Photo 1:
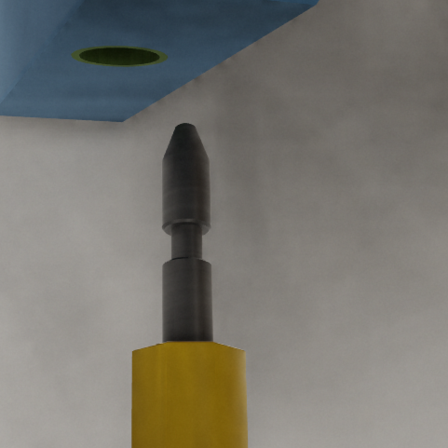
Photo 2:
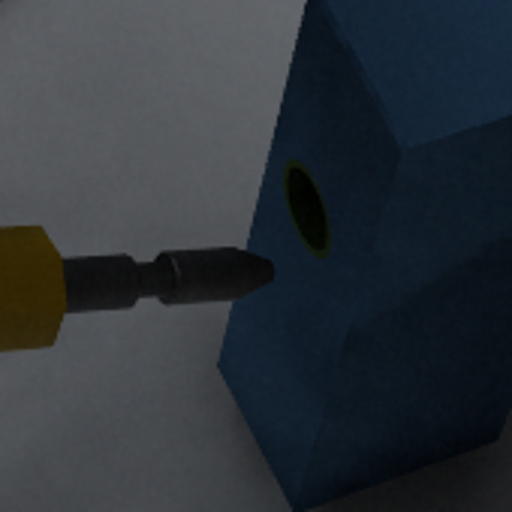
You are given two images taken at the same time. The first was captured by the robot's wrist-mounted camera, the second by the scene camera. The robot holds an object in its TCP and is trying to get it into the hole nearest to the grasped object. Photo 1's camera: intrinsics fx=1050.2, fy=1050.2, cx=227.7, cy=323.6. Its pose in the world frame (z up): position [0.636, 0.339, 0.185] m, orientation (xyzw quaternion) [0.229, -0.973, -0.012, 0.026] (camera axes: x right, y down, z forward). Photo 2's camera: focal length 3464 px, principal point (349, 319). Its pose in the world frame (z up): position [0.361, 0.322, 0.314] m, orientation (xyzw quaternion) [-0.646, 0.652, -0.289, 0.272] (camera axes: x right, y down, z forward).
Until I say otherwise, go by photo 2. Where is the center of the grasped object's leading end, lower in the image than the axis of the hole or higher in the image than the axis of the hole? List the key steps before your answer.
Leading end at (271, 271), hole at (306, 209)
Gap along the axis ≈ 8.7 mm
Pushed straight in, it lands at (340, 247)
Its miss has a component of 47.3 px down in the image
Scale that way ≈ 8.86 px/mm
Offset = 47.3 / 8.86 = 5.3 mm
Final answer: lower
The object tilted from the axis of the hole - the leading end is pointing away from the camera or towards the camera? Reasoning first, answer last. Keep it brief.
If it were straight, the object would be seen about 71° from end-on
It's seen about 58° from end-on
Its rear end leans 71 - 58 = 13° towards the camera, so its leading end points away from the camera
Final answer: away
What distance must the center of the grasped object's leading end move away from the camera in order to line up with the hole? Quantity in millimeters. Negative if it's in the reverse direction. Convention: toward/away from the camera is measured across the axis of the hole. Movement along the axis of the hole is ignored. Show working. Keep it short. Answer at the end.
Photo 2: leading end at (271, 271), hole at (306, 209)
Photo 1: leading end at (185, 126), hole at (119, 56)
Let g be the gap along the axis, d the offset away from photo 2's camera, and s the offset downward in photo 2
s ≈ 5.3 mm
In photo 2 it looks 6.0 mm out along the axis: 0.94 g + 0.35 d = 6.0
In photo 1 it looks 8.1 mm across the axis (right is positive): -0.66 d + 0.75 s = 8.1
Solving: g = 8.7 mm, d = -6.2 mm
Final answer: 6.2
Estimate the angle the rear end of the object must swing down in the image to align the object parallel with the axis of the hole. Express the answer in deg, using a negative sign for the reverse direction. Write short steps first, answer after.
Leading end at (271, 271)
30 mm back along its center line: (32, 288)
If it were straight, that would be at (22, 354)
The difference has a component of 59.5 px up in the image
At about 9.32 px/mm, that's 59.5 / 9.32 = 6.4 mm
Its rear end leans asin(6.4 / 30) = 12° that way, so its leading end points down in the image
Final answer: 12
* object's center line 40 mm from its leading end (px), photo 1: (188, 445)
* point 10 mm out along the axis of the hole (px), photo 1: (120, 137)
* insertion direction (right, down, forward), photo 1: [0.00, -1.00, -0.04]
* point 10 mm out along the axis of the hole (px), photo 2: (227, 235)
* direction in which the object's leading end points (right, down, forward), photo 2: [0.83, -0.07, 0.55]
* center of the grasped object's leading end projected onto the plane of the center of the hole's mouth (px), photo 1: (185, 56)
